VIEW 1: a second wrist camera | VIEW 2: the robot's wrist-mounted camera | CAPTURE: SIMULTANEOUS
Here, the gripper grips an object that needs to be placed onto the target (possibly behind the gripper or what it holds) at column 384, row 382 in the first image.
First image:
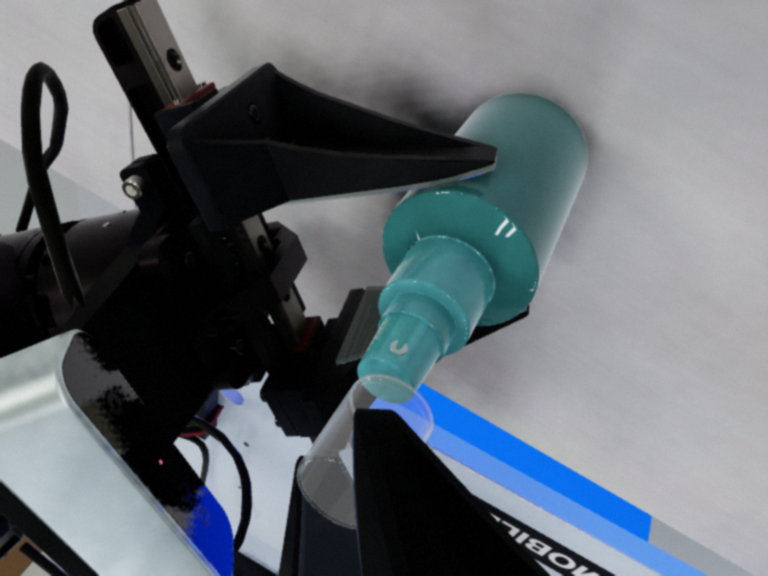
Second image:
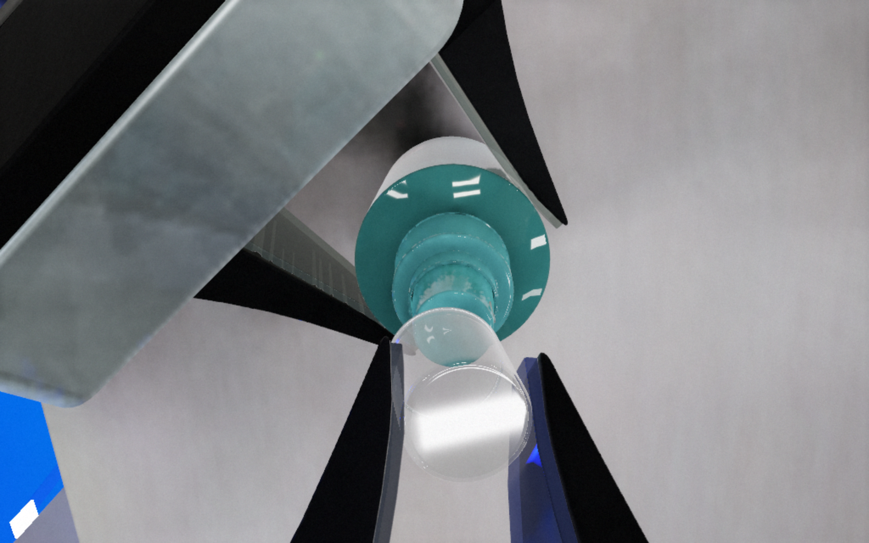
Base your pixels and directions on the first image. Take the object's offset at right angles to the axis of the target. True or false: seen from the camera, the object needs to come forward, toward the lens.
True

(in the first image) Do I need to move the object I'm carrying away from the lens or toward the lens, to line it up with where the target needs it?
I need to move it toward the lens.

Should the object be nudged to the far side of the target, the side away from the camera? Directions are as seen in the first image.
No

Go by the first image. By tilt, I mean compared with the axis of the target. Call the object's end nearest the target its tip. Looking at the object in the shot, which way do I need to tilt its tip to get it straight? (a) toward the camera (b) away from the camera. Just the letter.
a

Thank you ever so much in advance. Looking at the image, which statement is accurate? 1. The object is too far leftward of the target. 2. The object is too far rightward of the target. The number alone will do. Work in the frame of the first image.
2

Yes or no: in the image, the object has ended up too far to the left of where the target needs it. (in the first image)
No

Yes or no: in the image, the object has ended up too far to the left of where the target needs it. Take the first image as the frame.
No
